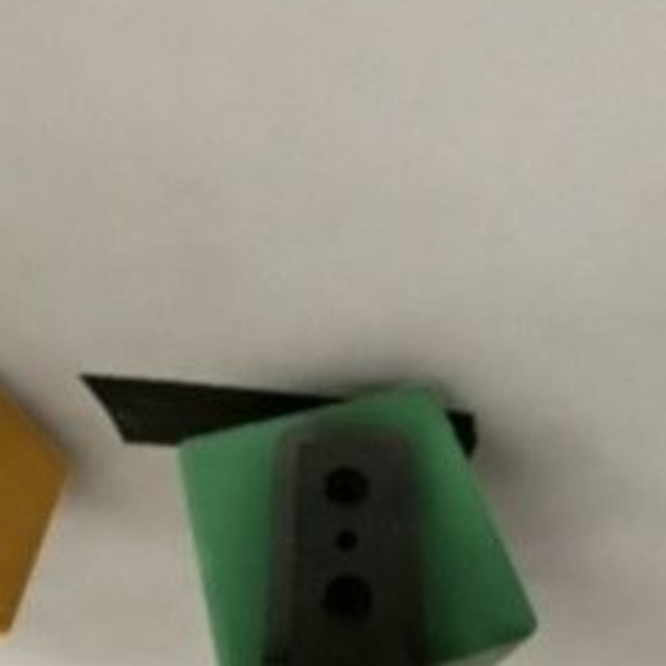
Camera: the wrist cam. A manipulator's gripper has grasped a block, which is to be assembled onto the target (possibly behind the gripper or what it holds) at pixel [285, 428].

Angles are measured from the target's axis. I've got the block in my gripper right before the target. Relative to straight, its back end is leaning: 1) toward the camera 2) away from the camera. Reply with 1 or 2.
1
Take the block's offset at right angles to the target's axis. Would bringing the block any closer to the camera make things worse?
Yes
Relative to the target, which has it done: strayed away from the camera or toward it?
toward
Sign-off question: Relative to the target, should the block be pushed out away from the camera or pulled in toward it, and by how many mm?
Out away from the camera, 7 mm
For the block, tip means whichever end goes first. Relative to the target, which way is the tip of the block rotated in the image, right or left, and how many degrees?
Left, 23 degrees
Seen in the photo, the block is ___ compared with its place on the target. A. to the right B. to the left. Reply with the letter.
A
